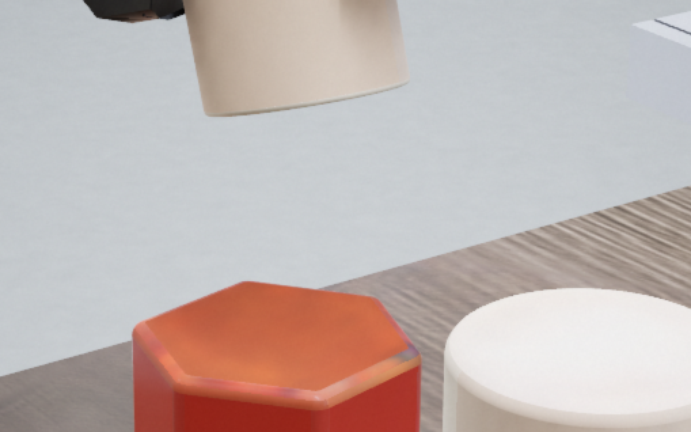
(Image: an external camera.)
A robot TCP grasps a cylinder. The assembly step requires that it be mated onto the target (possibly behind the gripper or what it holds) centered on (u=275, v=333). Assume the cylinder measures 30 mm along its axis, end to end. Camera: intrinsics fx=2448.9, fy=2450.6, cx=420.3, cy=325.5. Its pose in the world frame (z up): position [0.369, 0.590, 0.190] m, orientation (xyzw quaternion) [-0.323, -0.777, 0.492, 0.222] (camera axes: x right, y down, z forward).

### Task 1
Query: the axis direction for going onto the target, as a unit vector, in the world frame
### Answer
[0.00, 0.00, -1.00]

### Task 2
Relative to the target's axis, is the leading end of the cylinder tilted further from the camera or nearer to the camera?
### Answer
nearer

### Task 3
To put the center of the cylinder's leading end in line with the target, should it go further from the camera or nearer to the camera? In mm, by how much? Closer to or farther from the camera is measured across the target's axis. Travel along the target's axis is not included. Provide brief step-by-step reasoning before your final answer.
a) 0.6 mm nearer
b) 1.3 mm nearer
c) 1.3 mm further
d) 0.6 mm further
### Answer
Leading end at [307, 99], target at [275, 333]
Gap along the axis ≈ 36.3 mm
Pushed straight on, it lands at [306, 337]
Its miss has a component of 3.8 px nearer to the camera
Scale that way ≈ 2.92 px/mm
Offset = 3.8 / 2.92 = 1.3 mm
So: c

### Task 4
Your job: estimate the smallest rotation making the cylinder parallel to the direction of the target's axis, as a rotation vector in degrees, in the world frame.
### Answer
[-18, 3, 0]

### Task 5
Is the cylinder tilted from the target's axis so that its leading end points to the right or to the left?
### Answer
right

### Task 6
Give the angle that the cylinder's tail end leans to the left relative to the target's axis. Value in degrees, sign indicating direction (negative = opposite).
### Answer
10

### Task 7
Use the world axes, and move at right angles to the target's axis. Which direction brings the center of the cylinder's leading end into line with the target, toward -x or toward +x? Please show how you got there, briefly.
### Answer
Move to the right ≈ -4.4 mm, along [-0.73, 0.69, 0.00]
Move further from the camera ≈ 1.3 mm, along [-0.69, -0.73, 0.00]
x: -4.4 × -0.73 + 1.3 × -0.69 = 2.3 mm
So: +x

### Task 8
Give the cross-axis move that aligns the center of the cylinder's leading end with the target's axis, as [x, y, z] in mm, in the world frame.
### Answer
[2.3, -4.0, 0.0]
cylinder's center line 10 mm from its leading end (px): [295, 27]
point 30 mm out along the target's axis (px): [276, 138]
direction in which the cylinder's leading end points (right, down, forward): [0.16, 0.97, 0.17]
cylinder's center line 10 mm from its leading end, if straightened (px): [308, 29]
